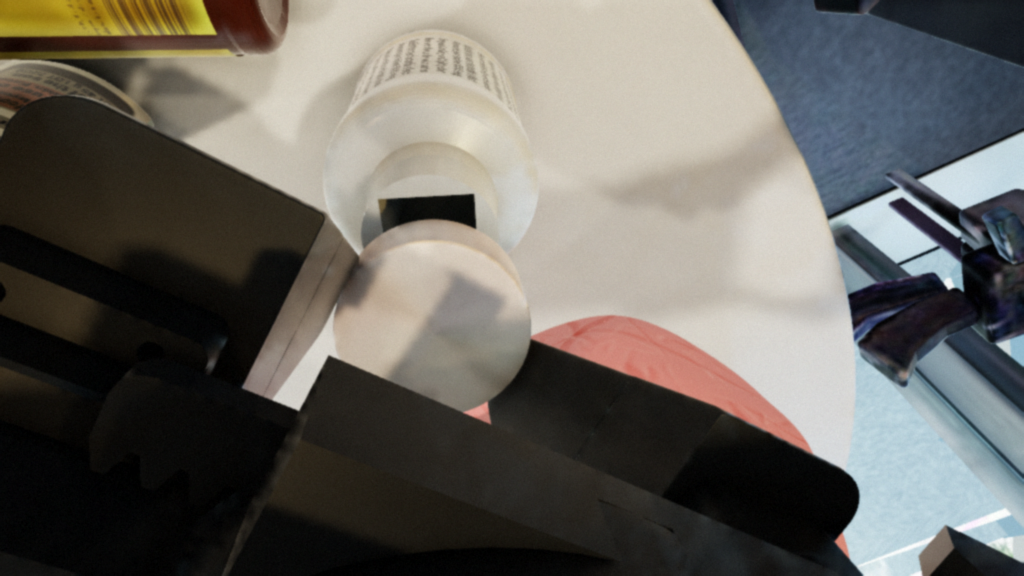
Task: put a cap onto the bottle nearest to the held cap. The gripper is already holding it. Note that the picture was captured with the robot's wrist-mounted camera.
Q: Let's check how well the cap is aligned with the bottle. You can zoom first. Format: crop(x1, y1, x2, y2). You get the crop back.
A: crop(320, 90, 620, 390)
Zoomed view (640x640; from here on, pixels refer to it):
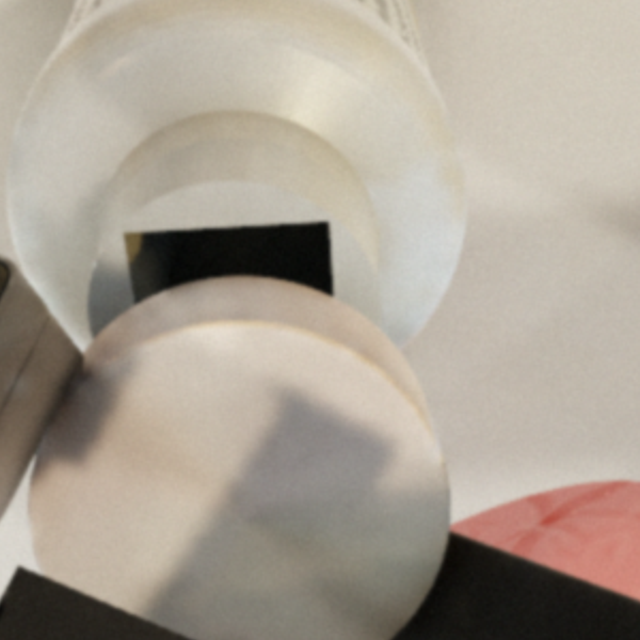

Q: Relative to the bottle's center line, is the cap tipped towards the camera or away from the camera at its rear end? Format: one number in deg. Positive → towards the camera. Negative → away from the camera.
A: 11

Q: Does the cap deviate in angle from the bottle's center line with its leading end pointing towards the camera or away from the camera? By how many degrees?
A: away, 11°

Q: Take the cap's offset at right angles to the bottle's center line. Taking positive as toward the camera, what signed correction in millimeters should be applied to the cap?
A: +10 mm

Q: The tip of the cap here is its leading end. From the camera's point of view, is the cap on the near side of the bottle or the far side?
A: The far side.
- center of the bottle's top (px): x=236, y=317
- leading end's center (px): x=245, y=459
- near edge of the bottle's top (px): x=240, y=179
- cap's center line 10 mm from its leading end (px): x=243, y=501
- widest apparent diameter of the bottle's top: 296 px
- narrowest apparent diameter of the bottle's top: 256 px
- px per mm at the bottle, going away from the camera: 8.2
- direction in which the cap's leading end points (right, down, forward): [-0.10, -0.38, 0.92]
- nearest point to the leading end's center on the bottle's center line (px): x=233, y=373
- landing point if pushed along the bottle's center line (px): x=246, y=400
